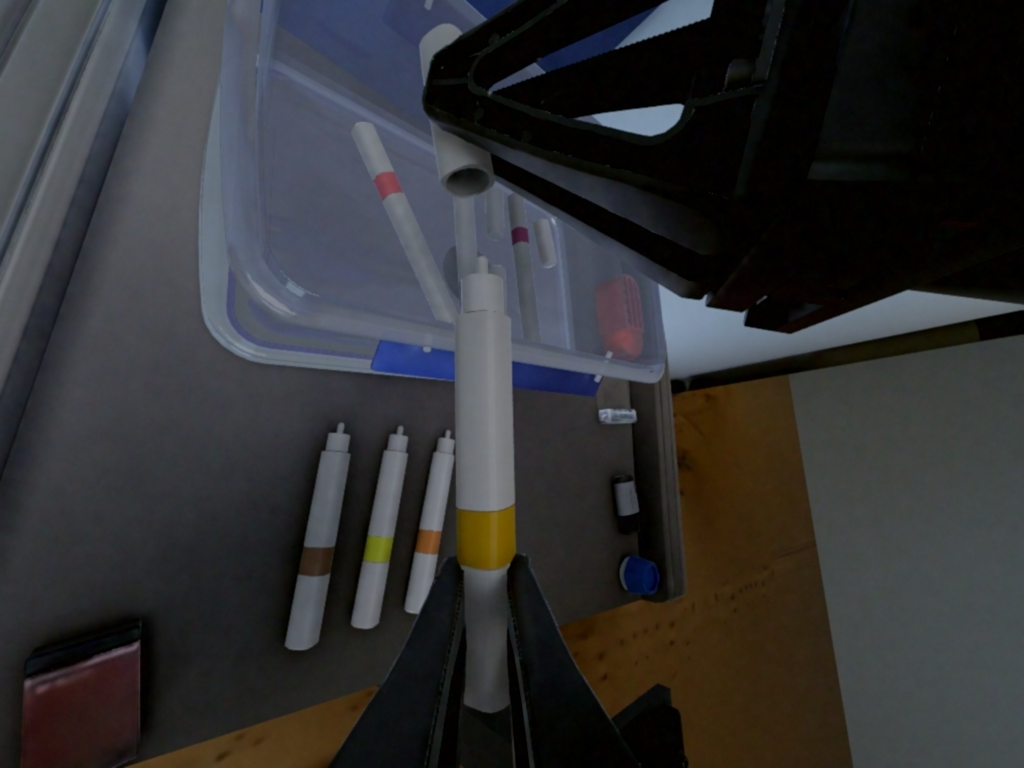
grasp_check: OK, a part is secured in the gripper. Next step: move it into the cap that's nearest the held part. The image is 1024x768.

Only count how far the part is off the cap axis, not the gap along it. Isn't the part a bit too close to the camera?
No
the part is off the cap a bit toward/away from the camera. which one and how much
away, 0.7 mm
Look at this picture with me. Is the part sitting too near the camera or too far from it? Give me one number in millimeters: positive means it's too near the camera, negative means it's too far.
-0.7 mm
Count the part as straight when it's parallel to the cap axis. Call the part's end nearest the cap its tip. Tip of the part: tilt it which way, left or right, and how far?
8° to the left
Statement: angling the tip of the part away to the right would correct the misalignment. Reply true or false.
false
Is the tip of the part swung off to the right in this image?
Yes.
